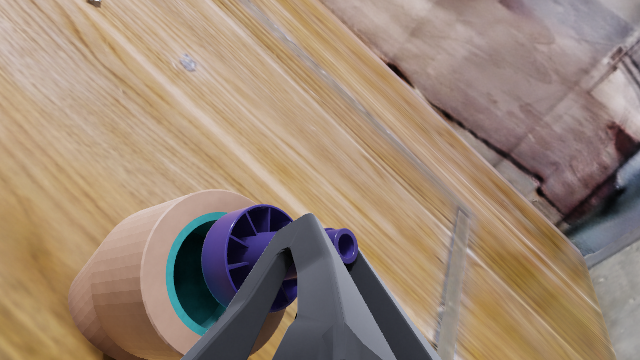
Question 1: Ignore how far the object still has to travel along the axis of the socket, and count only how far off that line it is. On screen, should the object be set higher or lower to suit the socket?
lower
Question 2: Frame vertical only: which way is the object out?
Toward the top
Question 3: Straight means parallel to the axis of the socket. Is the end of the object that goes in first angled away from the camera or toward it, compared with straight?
toward
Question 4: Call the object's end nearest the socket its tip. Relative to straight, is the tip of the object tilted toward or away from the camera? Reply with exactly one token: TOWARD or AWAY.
TOWARD
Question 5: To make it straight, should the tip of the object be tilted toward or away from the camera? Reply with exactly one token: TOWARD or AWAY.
AWAY
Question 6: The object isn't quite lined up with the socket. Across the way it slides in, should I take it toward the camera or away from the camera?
toward
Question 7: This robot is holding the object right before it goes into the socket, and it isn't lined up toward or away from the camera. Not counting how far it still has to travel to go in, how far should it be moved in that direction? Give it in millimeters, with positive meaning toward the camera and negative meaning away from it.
+4.5 mm
